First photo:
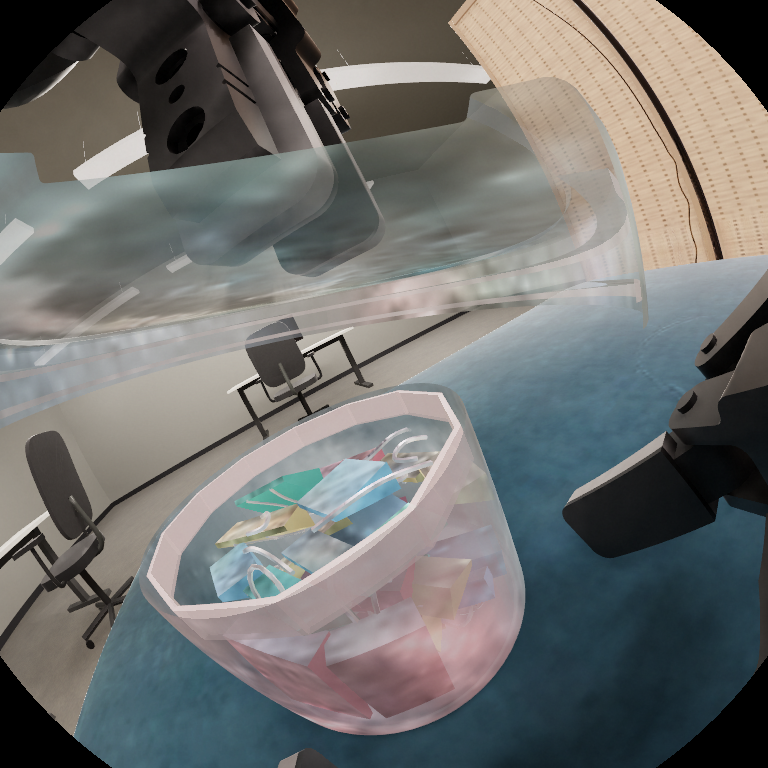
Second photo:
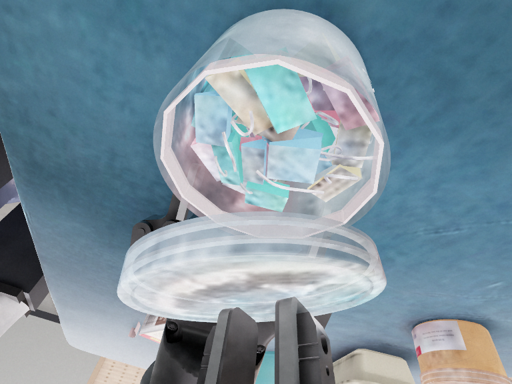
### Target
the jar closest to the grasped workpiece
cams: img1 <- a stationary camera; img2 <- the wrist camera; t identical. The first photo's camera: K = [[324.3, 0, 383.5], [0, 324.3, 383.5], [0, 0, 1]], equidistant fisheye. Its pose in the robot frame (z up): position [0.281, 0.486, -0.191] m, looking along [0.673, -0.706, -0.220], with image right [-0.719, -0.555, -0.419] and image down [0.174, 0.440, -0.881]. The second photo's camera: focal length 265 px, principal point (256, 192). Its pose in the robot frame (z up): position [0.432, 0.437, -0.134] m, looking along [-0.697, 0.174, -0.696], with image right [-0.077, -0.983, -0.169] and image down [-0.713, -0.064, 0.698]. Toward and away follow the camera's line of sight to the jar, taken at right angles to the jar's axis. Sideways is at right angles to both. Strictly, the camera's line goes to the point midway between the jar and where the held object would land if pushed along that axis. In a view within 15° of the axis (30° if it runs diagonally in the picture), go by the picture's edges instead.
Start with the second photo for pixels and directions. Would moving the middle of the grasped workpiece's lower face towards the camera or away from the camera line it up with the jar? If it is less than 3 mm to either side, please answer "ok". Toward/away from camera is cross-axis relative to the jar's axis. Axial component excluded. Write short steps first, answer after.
The second photo: leading end at (252, 271), jar at (265, 174)
The first photo: leading end at (278, 347), jar at (287, 473)
Let g be the gap along the axis, d the offset away from the second photo's camera, and s the offset to the right in the second photo
s ≈ 3.1 mm
In the second photo it looks 41.8 mm out along the axis: 0.67 g + 0.74 d - 0.02 s = 41.8
In the first photo it looks 18.8 mm out along the axis: 0.95 g - 0.31 d + 0.06 s = 18.8
Solving: g = 29.4 mm, d = 30.0 mm
=> towards
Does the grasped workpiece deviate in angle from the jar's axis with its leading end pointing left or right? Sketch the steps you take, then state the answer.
Leading end at (252, 271)
10 mm back along its center line: (253, 295)
If it were straight, that would be at (248, 293)
The difference has a component of 5.5 px right
At about 2.45 px/mm, that's 5.5 / 2.45 = 2.2 mm
Its rear end leans asin(2.2 / 10) = 13° that way, so its leading end points left
=> left
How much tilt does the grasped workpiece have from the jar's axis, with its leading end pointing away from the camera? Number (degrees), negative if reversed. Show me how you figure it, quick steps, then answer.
Leading end at (252, 271)
10 mm back along its center line: (253, 295)
If it were straight, that would be at (248, 293)
The difference has a component of 1.6 px away from the camera
At about 1.03 px/mm, that's 1.6 / 1.03 = 1.6 mm
Its rear end leans asin(1.6 / 10) = 9° that way, so its leading end points towards the camera
=> -9
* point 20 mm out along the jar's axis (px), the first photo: (249, 408)
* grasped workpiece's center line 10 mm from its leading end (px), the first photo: (268, 289)
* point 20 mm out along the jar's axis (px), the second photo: (257, 209)
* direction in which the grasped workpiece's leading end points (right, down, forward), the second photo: [-0.04, -0.82, 0.57]
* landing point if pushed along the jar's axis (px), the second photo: (263, 219)
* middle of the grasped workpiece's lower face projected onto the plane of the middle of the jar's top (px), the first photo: (354, 488)
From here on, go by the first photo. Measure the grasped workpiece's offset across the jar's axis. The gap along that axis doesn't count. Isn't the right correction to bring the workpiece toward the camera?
No
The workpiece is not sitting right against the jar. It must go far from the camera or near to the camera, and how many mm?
Far from the camera, by 27.9 mm.
